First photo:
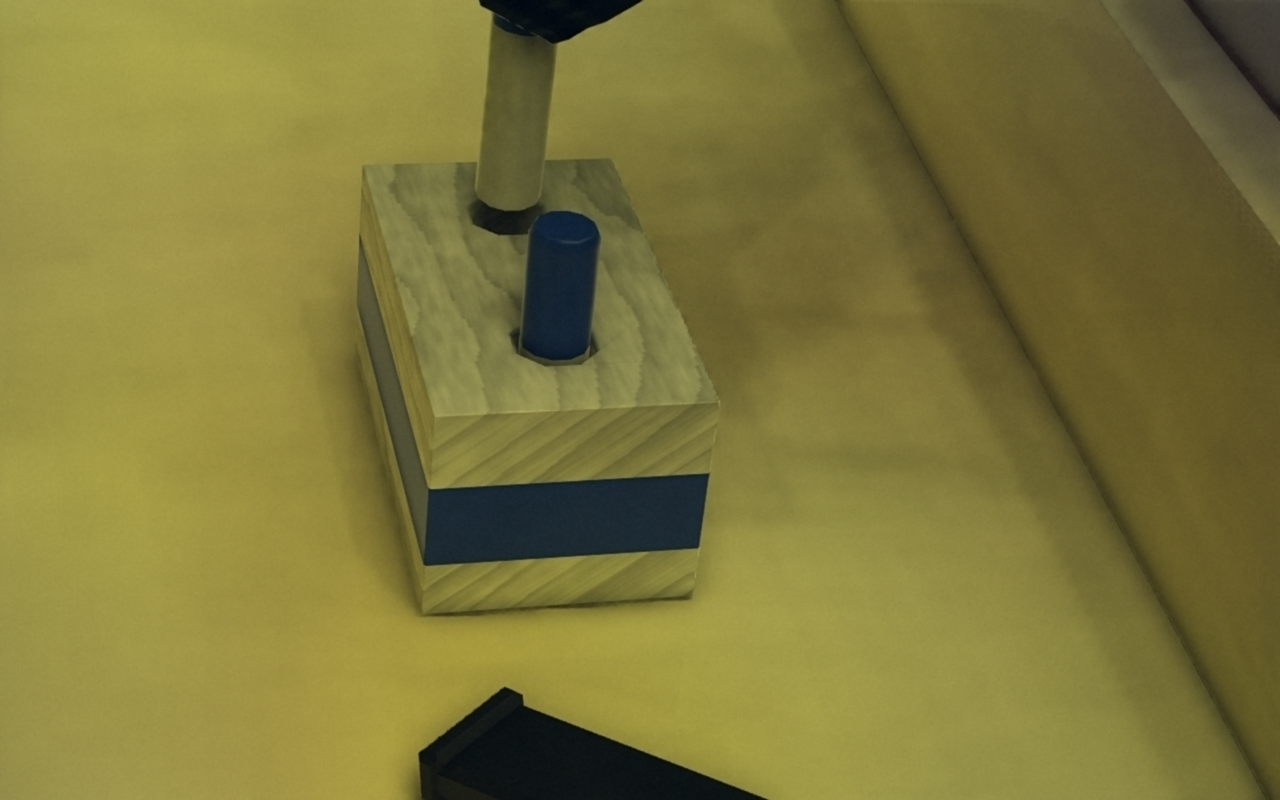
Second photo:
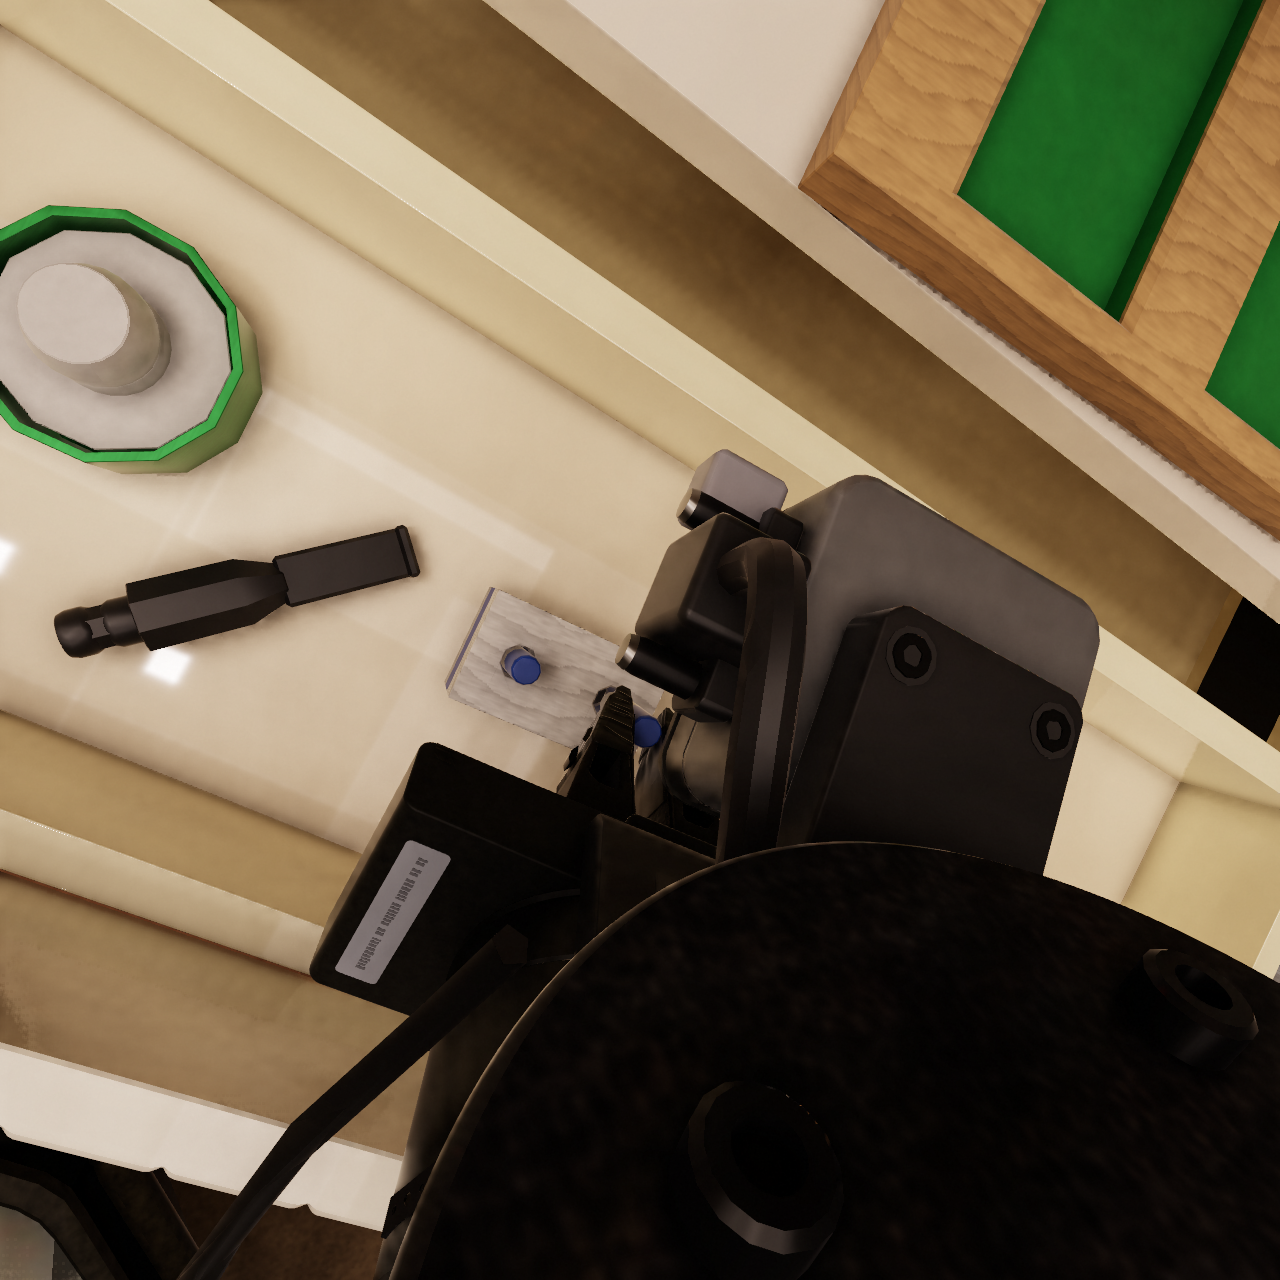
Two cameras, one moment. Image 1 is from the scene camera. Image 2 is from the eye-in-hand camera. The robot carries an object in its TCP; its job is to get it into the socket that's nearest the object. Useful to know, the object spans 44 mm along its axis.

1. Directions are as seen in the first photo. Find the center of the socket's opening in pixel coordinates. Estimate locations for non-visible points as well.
(508, 213)
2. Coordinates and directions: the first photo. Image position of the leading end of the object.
(507, 194)
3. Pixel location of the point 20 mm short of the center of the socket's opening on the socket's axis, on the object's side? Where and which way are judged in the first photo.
(518, 83)
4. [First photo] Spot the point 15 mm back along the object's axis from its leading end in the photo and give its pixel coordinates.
(517, 99)
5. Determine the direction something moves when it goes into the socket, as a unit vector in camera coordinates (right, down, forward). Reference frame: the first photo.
[-0.10, 0.82, 0.56]
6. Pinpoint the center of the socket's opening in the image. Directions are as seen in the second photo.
(609, 703)
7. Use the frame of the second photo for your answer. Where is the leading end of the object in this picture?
(613, 705)
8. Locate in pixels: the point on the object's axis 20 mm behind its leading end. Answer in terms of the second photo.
(627, 716)
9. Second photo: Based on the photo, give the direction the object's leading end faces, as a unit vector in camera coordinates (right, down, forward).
[-0.23, -0.08, 0.97]
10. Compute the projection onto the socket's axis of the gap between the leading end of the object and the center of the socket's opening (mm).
3
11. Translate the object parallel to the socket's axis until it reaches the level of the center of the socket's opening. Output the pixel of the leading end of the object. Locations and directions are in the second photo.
(611, 703)
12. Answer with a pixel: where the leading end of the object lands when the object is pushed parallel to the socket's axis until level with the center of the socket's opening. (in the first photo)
(506, 212)
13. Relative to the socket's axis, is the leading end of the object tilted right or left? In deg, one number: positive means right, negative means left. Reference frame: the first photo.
-1.2
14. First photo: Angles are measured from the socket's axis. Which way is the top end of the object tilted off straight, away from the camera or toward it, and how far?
Toward the camera, 3.1 degrees
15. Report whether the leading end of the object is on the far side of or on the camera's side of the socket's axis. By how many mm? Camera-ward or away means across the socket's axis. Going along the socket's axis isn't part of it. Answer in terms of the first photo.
0 mm
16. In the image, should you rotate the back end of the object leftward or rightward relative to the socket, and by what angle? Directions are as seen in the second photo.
Rightward, 3.1°
